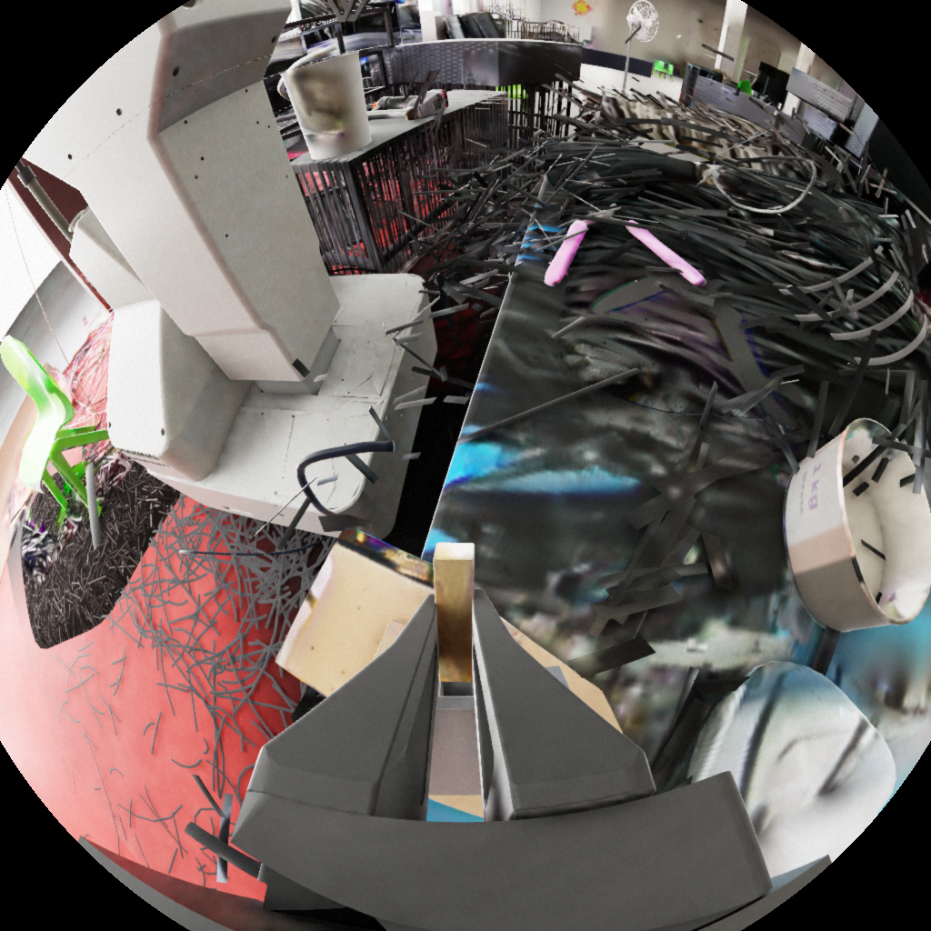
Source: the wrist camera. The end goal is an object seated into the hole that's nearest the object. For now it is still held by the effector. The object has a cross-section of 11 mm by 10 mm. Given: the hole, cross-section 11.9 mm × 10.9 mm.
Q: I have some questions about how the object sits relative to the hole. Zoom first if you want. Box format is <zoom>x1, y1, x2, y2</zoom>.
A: <zoom>360, 550, 560, 750</zoom>
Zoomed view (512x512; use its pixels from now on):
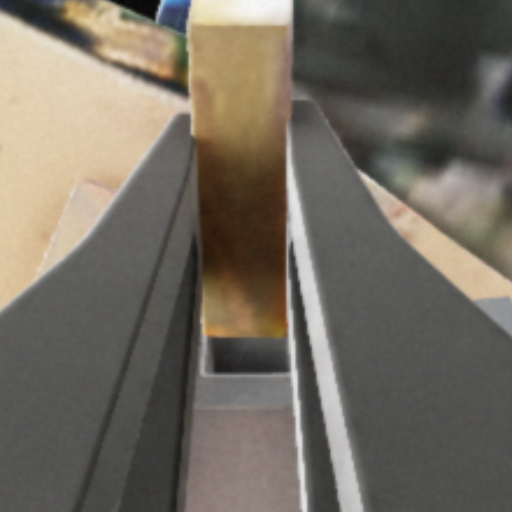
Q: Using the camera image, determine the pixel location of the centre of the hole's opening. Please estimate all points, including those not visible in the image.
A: (249, 351)
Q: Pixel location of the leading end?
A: (246, 312)
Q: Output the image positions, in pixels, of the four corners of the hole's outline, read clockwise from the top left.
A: (207, 329), (291, 328), (294, 373), (204, 374)
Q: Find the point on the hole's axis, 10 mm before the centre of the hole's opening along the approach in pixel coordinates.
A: (247, 293)
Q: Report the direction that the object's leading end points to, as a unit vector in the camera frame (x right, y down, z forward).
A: [0.00, 0.97, 0.24]
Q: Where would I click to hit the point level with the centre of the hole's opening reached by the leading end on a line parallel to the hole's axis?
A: (248, 358)
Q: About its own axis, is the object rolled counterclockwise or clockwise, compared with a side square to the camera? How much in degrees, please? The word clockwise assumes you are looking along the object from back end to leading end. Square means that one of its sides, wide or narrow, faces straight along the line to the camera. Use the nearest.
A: Clockwise, 3.4°
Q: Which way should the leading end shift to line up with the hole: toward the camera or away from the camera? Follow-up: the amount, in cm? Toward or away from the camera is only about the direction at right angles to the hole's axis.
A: Away, 0.2 cm
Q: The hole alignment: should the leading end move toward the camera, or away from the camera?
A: Away
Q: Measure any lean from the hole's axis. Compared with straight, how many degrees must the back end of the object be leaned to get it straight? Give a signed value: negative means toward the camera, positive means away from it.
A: +11.7°
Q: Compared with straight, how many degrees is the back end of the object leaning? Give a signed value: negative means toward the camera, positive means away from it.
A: -11.7°
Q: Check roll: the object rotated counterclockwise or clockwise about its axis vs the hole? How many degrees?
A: Clockwise, 2.5°
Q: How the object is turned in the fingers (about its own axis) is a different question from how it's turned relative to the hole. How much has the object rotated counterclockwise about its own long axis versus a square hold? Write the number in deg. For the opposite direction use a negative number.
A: -1.7
